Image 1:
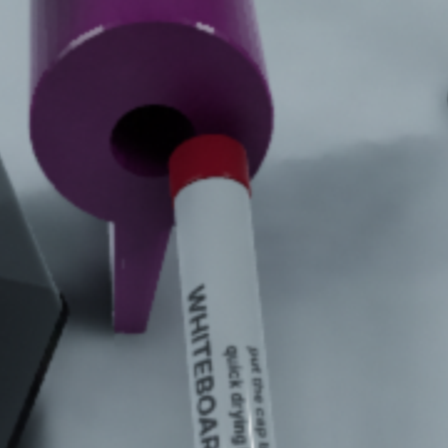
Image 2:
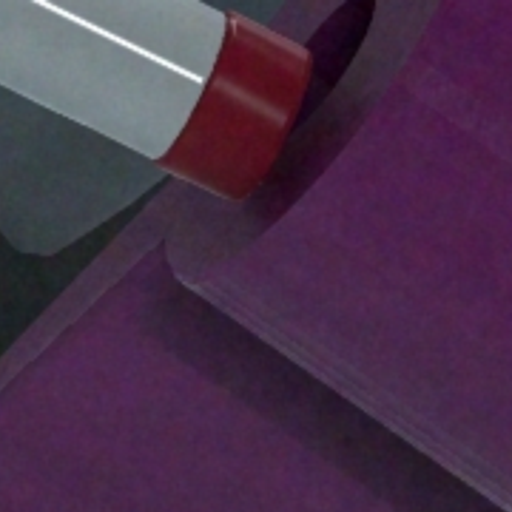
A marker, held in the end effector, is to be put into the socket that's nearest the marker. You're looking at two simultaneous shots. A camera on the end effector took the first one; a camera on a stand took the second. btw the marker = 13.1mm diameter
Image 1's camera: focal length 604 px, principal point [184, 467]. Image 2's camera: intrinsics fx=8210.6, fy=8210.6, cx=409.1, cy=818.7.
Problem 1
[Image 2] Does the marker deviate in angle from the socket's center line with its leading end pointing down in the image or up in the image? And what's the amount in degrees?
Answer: Up, 10 degrees

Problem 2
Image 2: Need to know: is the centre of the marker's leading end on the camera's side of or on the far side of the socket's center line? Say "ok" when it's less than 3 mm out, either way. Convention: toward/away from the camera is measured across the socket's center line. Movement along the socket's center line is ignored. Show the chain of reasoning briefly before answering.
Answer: Image 2: leading end at [274, 128], socket at [318, 66]
Image 1: leading end at [207, 160], socket at [153, 143]
Let g be the gap along the axis, d the offset away from image 2's camera, and s the offset downward in image 2
s ≈ 5.8 mm
In image 2 it looks 0.0 mm out along the axis: 0.96 g + 0.27 d = 0.0
In image 1 it looks 8.6 mm across the axis (right is positive): -0.91 d + 0.41 s = 8.6
Solving: g = 1.9 mm, d = -6.8 mm
Answer: Camera's side

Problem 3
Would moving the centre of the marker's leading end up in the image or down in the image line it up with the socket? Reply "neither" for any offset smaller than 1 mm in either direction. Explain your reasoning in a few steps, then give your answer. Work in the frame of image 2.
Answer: Leading end at [274, 128], socket at [318, 66]
Gap along the axis ≈ 1.9 mm
Pushed straight in, it lands at [294, 142]
Its miss has a component of 75.1 px down in the image
Scale that way ≈ 13.01 px/mm
Offset = 75.1 / 13.01 = 5.8 mm
Answer: Up

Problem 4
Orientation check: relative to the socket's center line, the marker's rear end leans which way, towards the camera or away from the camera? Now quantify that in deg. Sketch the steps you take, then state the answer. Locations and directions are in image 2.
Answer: If it were straight, the marker would be seen about 74° from end-on
It's seen about 79° from end-on
Its rear end leans 79 - 74 = 5° away from the camera, so its leading end points towards the camera
Answer: Away, 5 degrees

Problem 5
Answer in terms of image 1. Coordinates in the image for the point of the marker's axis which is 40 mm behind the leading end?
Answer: [229, 393]

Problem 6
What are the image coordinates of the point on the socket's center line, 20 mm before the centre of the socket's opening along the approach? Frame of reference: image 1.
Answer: [162, 243]

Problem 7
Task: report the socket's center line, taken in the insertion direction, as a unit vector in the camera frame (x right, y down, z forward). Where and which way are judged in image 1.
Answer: [-0.09, -0.94, 0.33]

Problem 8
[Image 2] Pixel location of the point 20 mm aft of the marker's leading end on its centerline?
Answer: [41, 14]

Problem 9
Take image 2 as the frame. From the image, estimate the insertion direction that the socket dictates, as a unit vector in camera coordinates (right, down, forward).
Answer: [0.78, 0.53, 0.33]

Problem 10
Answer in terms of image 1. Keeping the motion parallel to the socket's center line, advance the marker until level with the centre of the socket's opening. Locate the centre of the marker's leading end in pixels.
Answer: [206, 151]
